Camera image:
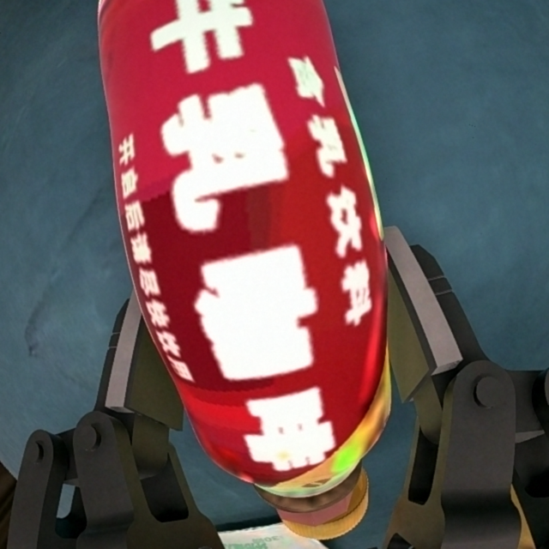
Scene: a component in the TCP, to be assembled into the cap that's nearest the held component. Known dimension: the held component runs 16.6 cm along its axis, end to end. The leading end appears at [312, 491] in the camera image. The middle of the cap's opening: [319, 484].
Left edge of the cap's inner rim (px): [276, 493]
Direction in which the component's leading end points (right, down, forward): [0.20, 0.96, 0.21]
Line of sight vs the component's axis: 32.9 degrees
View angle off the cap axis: 33.5 degrees
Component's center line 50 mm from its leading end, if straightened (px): [287, 393]
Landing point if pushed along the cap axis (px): [312, 493]
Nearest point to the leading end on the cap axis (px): [318, 482]
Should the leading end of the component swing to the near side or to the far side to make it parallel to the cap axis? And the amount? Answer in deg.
Far side, 0.5 degrees
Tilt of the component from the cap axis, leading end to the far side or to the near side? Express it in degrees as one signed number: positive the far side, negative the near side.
-0.5
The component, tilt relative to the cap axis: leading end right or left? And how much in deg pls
Left, 0.5 degrees
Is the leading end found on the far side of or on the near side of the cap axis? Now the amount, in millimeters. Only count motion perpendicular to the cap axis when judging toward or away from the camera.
Near side, 3.5 mm
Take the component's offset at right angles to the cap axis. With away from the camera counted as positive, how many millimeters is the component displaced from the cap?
-3.5 mm
